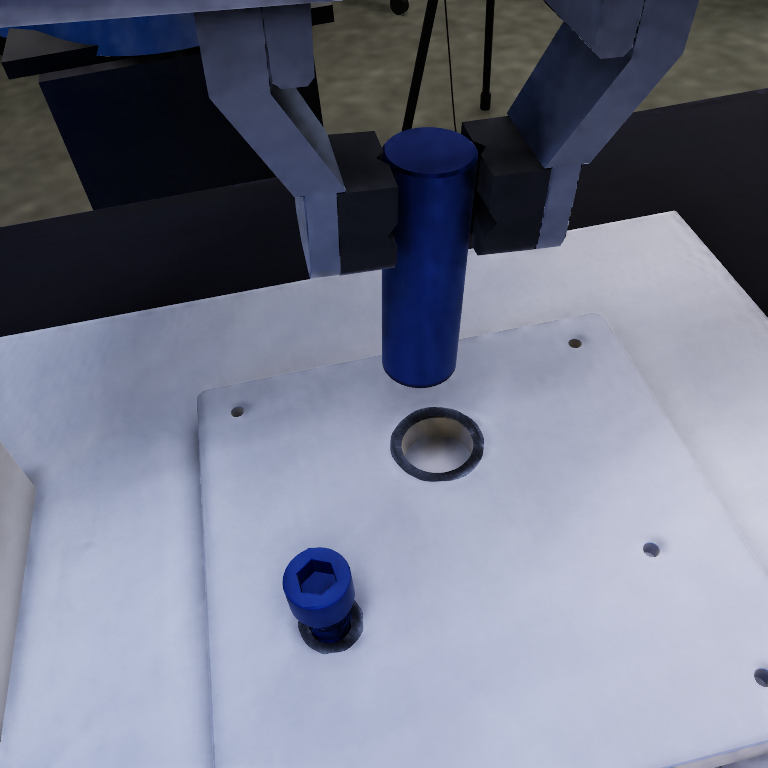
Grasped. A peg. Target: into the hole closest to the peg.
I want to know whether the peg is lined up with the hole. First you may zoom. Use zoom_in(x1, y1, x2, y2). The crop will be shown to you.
zoom_in(180, 120, 600, 540)
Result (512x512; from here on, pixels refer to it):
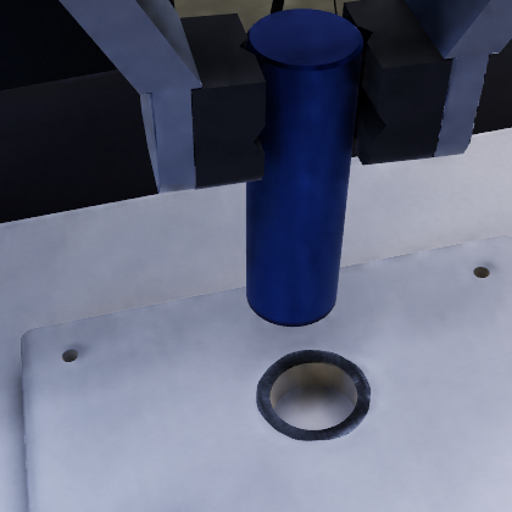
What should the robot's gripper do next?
Tilt the peg's rear end 4° left, pivoting on its leading end. Shift the peg 3.4 mm right and 0.7 mm towards the camera. Then push it straight in.
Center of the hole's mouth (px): (313,394)
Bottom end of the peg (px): (291,295)
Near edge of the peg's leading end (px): (292,329)
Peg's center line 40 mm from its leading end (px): (301,96)
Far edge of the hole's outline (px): (312,360)
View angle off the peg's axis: 44°
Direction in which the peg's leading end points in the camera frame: [0.00, 0.68, 0.74]
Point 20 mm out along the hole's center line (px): (311,325)
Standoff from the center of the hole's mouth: 27.3 mm
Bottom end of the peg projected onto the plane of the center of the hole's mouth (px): (295,392)
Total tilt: 4°
